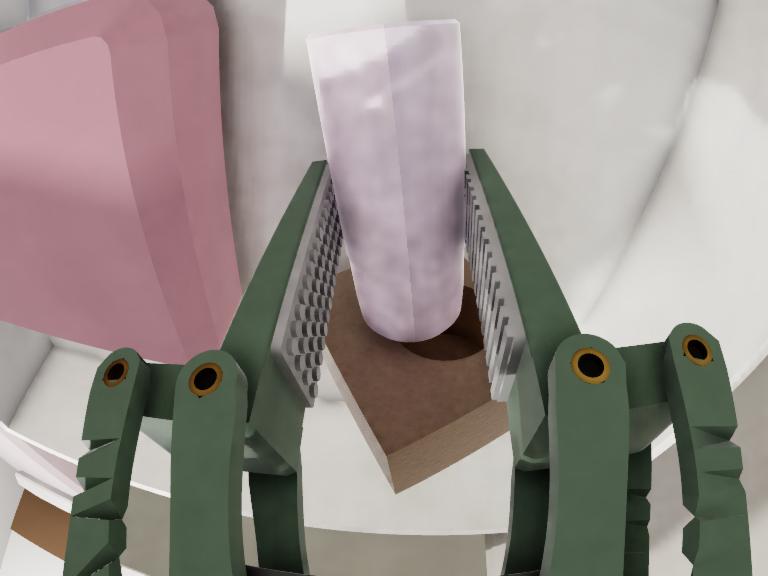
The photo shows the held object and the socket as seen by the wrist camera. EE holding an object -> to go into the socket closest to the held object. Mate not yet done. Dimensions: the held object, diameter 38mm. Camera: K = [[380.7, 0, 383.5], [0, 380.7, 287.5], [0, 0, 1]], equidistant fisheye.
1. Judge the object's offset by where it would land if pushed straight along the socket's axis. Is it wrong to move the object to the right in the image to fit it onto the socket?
No
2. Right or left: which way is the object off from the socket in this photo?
It's off to the left.
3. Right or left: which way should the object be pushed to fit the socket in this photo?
It should be pushed to the right.
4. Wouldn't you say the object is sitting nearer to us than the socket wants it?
No
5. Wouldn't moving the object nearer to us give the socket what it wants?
Yes
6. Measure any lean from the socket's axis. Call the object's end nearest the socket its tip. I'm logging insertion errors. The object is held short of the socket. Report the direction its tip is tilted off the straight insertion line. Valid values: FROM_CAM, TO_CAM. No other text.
TO_CAM
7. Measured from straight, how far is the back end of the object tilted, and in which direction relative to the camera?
2°, away from the camera
